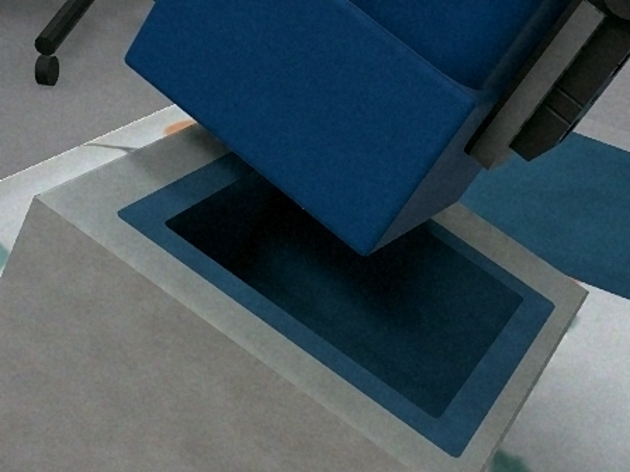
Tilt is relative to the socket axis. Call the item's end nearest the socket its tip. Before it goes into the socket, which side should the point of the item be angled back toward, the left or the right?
It should be angled back toward the right.
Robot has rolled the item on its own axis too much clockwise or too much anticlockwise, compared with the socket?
clockwise
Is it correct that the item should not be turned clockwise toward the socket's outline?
Yes
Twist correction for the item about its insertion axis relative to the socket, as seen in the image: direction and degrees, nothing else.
counterclockwise 3°
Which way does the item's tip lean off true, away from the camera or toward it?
Toward
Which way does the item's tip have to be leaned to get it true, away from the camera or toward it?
Away
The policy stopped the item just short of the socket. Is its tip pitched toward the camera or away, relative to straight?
Its tip is pitched toward the camera.
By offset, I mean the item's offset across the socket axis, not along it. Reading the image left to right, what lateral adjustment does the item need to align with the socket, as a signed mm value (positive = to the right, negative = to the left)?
+24 mm
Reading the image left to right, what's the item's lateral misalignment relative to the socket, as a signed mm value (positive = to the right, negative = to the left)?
-24 mm
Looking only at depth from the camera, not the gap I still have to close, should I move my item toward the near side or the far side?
Toward the near side.
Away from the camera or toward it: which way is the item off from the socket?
away
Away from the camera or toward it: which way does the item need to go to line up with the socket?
toward
